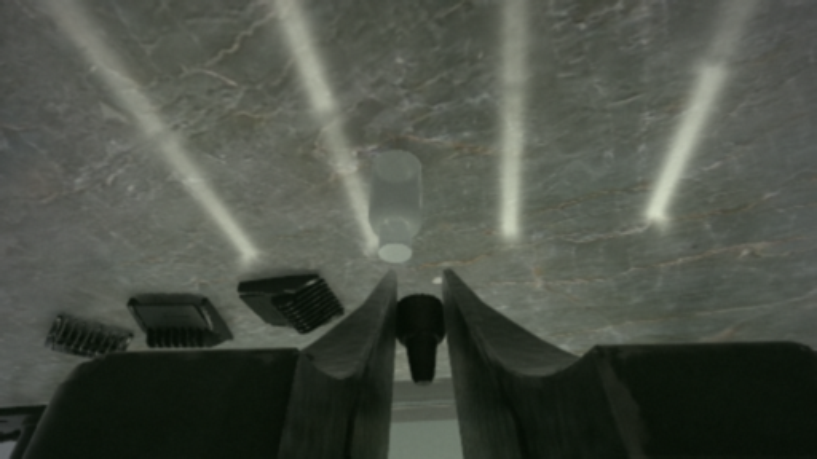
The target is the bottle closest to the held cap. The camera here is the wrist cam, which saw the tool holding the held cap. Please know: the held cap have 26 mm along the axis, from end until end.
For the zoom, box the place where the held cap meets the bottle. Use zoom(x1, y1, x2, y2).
zoom(300, 160, 550, 410)
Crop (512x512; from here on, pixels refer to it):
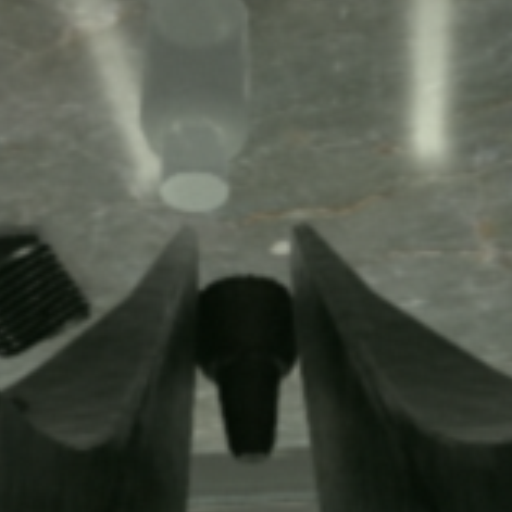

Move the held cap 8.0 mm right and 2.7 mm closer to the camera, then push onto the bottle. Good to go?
No. That move goes the wrong way. Move the held cap 8.0 mm left and 2.7 mm closer to the camera. Then slide it straight on.

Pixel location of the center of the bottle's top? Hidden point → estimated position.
(194, 192)

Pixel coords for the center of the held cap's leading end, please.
(243, 299)

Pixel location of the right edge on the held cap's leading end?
(291, 298)

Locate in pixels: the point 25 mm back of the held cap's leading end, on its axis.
(252, 455)

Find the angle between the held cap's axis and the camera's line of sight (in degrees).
60 deg

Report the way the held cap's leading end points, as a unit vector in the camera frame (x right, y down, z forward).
[-0.03, -0.77, 0.64]

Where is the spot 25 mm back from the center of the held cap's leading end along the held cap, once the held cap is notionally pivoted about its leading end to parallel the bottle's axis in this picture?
(246, 456)

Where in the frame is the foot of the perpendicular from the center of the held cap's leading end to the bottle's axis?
(192, 290)

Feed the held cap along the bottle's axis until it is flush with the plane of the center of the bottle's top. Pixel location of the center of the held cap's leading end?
(241, 201)
